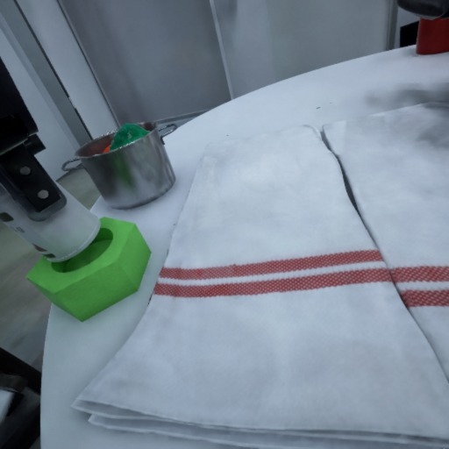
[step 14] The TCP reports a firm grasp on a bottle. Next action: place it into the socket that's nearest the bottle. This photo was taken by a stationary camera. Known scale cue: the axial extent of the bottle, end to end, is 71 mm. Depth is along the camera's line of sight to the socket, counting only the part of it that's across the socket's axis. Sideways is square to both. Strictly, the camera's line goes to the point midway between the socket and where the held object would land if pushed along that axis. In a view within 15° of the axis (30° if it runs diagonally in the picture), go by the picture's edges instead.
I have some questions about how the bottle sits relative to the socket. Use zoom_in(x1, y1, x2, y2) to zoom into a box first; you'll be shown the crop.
zoom_in(20, 190, 150, 320)
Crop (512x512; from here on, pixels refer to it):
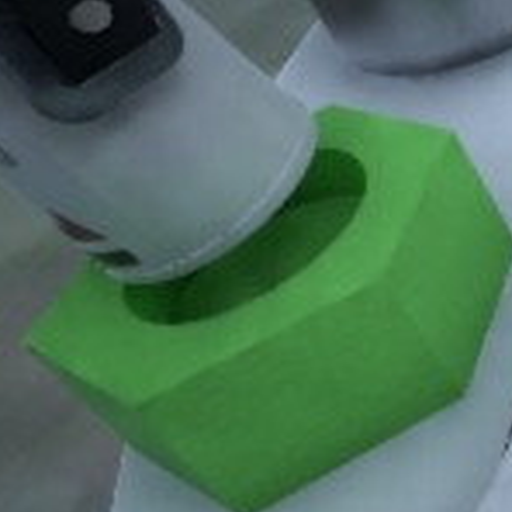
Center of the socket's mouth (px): (247, 228)
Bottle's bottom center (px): (212, 186)
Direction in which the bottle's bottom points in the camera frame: [0.31, 0.68, 0.67]
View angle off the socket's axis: 63°
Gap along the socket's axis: 6 mm
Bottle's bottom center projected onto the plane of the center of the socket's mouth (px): (232, 212)
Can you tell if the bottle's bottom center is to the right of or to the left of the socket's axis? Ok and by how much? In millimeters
0 mm
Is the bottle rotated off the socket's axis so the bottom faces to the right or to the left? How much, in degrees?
8° right
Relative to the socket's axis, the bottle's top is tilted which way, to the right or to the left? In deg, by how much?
8° left
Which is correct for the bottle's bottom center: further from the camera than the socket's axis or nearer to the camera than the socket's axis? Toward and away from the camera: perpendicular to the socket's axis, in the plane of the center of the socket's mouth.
Further
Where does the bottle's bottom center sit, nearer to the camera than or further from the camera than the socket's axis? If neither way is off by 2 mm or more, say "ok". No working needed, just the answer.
Further
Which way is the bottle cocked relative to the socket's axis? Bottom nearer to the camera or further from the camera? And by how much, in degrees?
3° further
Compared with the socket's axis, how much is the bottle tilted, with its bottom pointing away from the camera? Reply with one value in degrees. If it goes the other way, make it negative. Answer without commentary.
3
